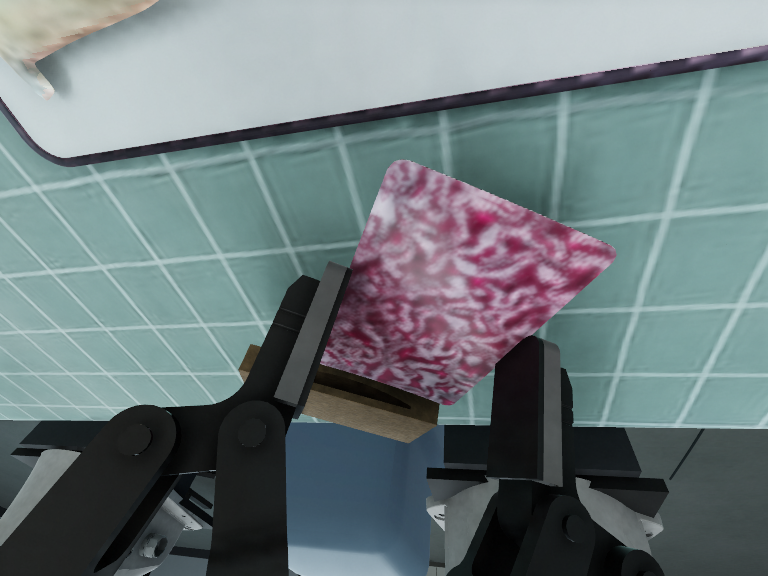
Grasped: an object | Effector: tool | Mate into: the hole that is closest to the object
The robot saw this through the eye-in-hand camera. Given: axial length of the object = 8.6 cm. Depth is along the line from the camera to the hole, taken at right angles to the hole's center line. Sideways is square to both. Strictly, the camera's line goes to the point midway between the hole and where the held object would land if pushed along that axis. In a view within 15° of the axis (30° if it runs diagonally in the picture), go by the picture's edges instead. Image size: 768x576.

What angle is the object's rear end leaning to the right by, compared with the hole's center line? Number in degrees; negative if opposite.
3
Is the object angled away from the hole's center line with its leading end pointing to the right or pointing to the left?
left
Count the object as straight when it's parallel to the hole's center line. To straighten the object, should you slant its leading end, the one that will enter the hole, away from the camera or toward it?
away
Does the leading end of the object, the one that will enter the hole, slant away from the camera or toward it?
toward
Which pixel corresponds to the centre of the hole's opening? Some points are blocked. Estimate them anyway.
[342, 383]
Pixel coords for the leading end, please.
[383, 384]
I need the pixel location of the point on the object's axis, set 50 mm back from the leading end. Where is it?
[440, 304]
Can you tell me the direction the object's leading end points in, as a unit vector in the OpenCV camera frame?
[-0.33, 0.64, 0.69]
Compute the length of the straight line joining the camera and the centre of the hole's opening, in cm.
15.4 cm
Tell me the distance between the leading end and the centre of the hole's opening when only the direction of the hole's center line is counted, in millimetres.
14.9 mm
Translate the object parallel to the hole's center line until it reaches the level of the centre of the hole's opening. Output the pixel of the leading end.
[376, 394]
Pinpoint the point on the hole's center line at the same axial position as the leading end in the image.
[346, 371]
